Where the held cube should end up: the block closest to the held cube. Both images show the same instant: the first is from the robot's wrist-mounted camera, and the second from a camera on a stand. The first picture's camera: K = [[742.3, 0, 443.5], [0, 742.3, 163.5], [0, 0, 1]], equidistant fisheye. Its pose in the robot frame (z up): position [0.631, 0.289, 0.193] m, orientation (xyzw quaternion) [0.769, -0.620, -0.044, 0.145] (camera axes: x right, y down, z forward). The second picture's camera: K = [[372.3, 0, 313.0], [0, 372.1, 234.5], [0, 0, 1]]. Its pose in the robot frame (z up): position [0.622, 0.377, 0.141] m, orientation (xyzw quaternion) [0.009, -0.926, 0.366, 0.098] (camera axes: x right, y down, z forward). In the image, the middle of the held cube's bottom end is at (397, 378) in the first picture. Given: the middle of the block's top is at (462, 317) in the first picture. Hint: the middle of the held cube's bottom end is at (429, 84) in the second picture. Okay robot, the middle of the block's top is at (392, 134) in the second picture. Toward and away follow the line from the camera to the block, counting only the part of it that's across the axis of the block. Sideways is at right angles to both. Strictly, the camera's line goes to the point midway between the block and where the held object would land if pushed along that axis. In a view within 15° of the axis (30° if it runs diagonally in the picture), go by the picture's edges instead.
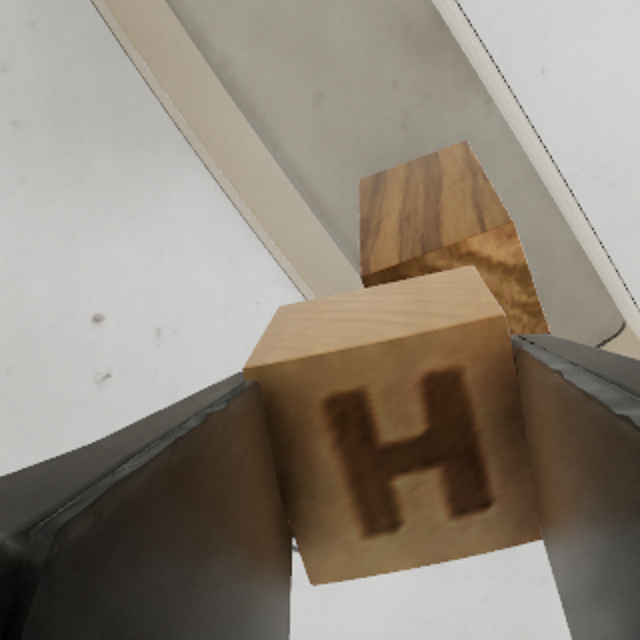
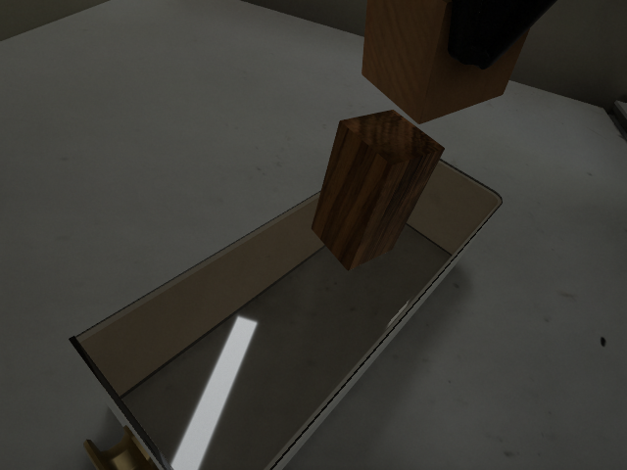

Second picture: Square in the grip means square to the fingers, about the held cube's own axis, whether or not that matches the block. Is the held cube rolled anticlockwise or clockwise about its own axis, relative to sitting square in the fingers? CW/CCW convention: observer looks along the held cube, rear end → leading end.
anticlockwise
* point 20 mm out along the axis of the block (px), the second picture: (413, 81)
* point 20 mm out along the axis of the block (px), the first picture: (479, 374)
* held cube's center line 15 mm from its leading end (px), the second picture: (441, 32)
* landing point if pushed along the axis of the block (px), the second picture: (399, 155)

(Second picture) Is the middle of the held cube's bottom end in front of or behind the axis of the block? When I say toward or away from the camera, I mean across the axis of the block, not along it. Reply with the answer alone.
in front
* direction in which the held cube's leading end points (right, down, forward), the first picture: [-0.08, -0.05, 1.00]
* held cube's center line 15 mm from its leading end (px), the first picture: (399, 415)

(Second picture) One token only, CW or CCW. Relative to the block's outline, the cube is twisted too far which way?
CW

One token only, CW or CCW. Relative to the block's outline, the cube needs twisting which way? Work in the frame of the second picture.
CCW
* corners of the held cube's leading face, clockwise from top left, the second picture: (360, 74), (437, 51), (503, 95), (418, 125)
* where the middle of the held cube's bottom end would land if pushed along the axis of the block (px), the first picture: (389, 302)

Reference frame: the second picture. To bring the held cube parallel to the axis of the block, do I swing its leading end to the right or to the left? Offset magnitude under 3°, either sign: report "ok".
left

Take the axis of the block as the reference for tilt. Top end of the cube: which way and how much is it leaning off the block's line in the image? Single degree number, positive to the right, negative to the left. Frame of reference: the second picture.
-10°

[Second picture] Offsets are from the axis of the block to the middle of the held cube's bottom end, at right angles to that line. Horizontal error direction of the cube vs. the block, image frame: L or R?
R

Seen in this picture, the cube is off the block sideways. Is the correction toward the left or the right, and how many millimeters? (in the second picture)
Toward the left, 5.0 mm
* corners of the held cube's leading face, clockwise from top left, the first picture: (277, 305), (473, 263), (511, 443), (326, 481)

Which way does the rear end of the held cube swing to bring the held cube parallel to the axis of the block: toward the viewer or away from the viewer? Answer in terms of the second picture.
away

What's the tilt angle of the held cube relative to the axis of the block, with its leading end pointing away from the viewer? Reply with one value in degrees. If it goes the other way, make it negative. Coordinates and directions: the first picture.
14

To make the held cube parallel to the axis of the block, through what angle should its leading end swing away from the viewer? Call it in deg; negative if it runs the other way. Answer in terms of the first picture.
-14
